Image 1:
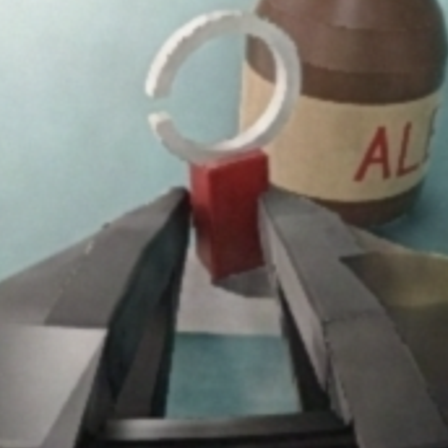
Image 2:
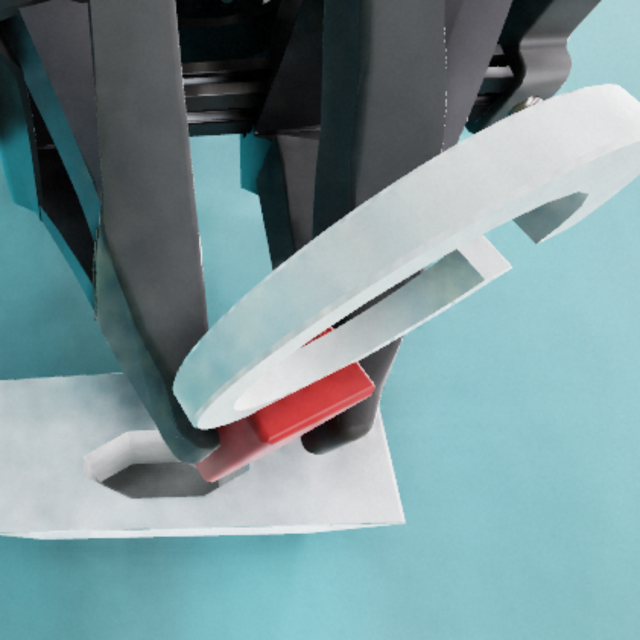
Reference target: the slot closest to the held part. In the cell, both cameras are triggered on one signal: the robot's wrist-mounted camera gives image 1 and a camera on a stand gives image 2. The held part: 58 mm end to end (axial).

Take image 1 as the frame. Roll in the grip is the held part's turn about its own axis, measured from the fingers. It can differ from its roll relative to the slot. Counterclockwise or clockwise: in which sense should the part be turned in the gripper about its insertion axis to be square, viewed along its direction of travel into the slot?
Clockwise
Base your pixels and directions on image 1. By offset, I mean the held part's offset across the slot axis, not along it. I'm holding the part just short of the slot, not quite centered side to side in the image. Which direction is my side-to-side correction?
Rightward.
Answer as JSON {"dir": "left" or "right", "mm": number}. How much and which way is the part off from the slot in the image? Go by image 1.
{"dir": "left", "mm": 9.4}
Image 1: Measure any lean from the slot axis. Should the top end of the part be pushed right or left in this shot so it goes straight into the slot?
Right.
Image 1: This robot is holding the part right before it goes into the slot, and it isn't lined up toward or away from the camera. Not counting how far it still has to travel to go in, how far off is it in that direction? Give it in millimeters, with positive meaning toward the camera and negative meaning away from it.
+3.4 mm
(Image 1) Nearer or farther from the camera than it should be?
nearer
